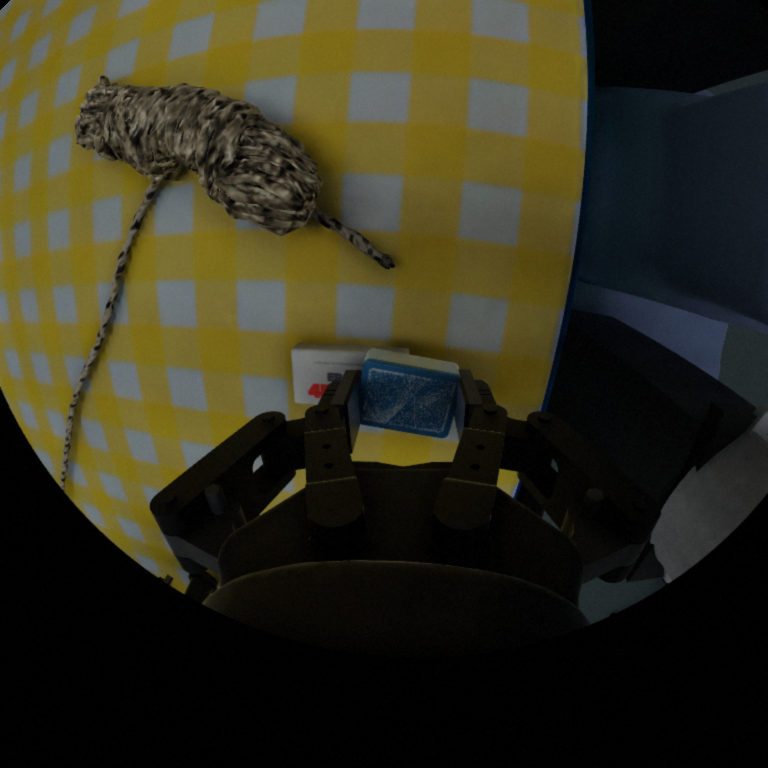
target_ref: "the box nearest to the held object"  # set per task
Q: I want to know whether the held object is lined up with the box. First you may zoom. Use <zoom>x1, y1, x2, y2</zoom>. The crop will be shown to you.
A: <zoom>180, 140, 640, 600</zoom>
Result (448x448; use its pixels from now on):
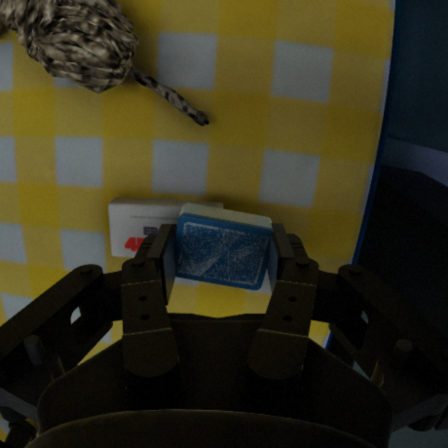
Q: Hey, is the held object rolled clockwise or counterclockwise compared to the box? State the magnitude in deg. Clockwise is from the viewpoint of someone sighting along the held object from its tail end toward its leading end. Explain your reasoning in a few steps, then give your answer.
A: Across its leading end, its midline runs from [180, 230] to [264, 245]
Matched to the box, that would run from [179, 235] to [264, 240]
So it's rolled about 7° clockwise
Final answer: 7° clockwise
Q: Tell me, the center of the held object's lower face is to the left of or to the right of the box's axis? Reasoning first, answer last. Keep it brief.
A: Leading end at [222, 237], box at [163, 234]
Gap along the axis ≈ 6.1 mm
Pushed straight on, it lands at [222, 232]
Its miss has a component of 56.8 px right
Scale that way ≈ 1.97 px/mm
Offset = 56.8 / 1.97 = 28.8 mm
Final answer: right
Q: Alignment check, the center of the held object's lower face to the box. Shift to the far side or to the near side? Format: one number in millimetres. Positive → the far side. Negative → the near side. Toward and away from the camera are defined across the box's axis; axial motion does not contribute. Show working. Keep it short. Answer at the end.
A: Leading end at [222, 237], box at [163, 234]
Gap along the axis ≈ 6.1 mm
Pushed straight on, it lands at [222, 232]
Its miss has a component of 15.3 px to the near side
Scale that way ≈ 1.8 px/mm
Offset = 15.3 / 1.8 = 8.5 mm
Final answer: 8.5
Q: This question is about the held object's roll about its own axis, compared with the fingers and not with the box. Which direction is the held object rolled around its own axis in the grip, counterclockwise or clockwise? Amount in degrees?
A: 11° clockwise
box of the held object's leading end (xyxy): [176, 201, 271, 271]
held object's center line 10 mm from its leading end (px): [222, 246]
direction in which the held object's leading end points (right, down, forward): [0.07, -0.41, 0.91]
